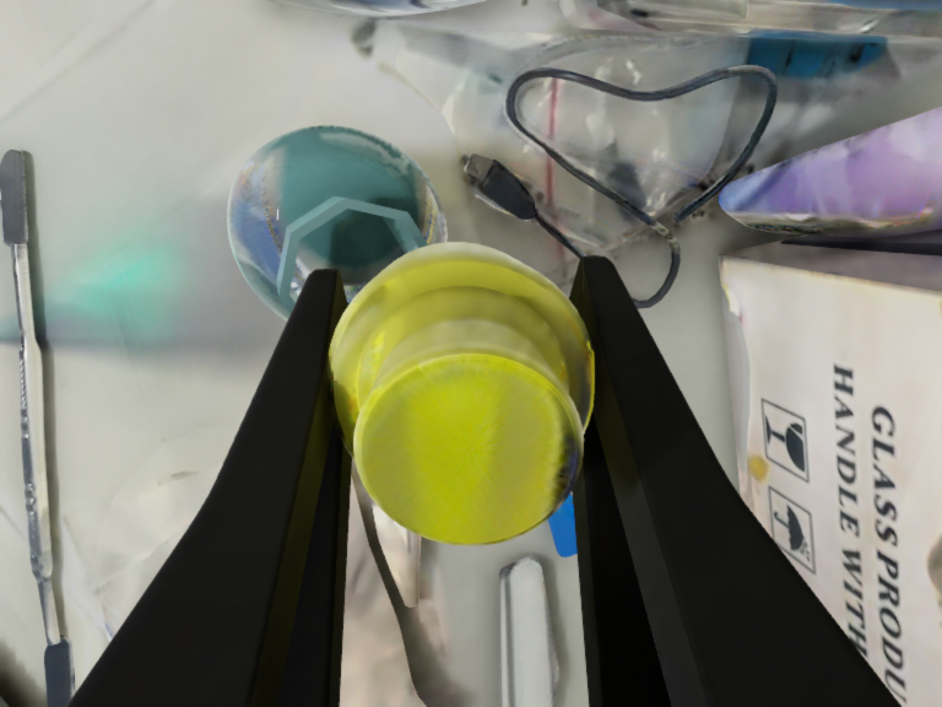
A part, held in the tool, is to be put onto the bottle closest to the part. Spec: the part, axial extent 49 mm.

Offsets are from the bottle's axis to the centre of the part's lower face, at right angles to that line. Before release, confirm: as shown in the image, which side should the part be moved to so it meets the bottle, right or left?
Left

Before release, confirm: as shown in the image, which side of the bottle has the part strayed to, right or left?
Right

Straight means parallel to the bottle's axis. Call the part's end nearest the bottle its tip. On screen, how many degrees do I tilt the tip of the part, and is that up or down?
2.6°, up

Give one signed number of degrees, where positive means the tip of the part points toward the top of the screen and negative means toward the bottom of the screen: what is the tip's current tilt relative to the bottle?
-2.6

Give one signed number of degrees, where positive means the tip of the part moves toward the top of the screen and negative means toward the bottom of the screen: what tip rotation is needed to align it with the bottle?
2.6

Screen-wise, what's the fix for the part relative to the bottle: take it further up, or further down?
Take it further up on the screen.

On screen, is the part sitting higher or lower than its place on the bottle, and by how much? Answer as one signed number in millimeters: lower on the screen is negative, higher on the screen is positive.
-8.2 mm

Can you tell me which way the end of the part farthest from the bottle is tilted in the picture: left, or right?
Left

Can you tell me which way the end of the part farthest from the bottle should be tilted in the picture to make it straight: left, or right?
Right

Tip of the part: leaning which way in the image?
Right
